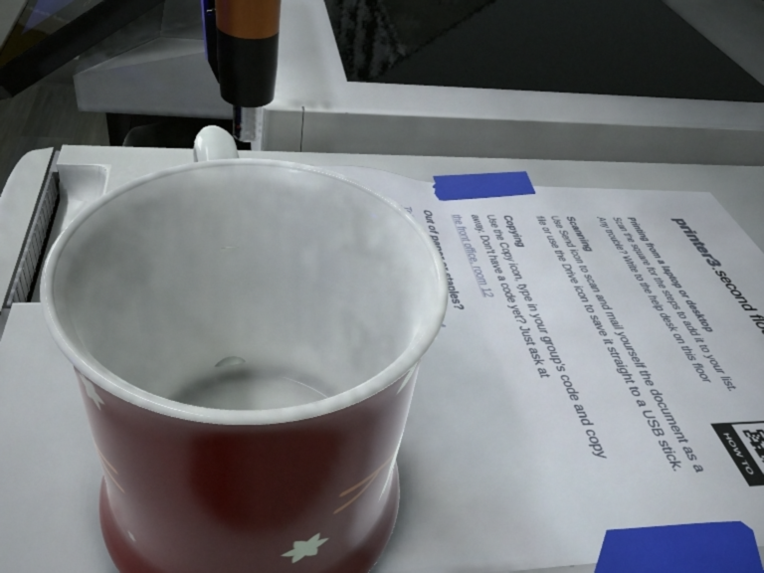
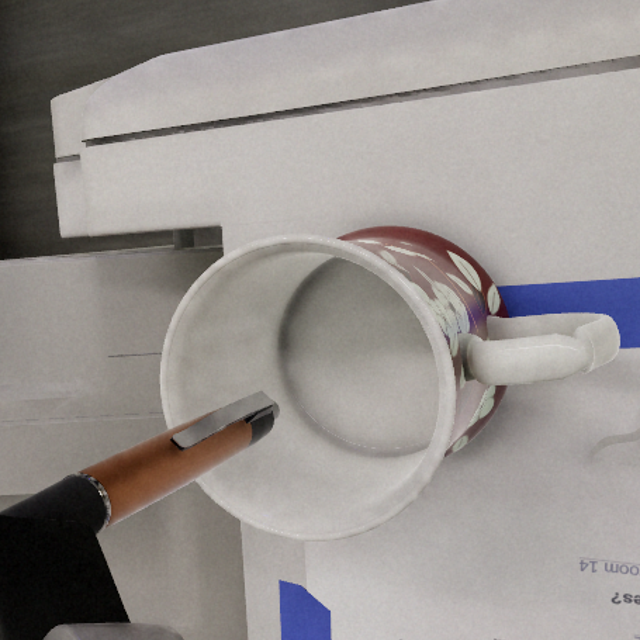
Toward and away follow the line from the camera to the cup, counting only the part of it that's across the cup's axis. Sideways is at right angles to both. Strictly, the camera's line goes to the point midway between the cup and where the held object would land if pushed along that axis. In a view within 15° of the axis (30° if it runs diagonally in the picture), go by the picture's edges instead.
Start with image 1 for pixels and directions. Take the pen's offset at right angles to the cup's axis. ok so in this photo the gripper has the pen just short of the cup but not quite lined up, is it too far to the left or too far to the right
too far to the left
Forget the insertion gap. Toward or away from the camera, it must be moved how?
Toward the camera
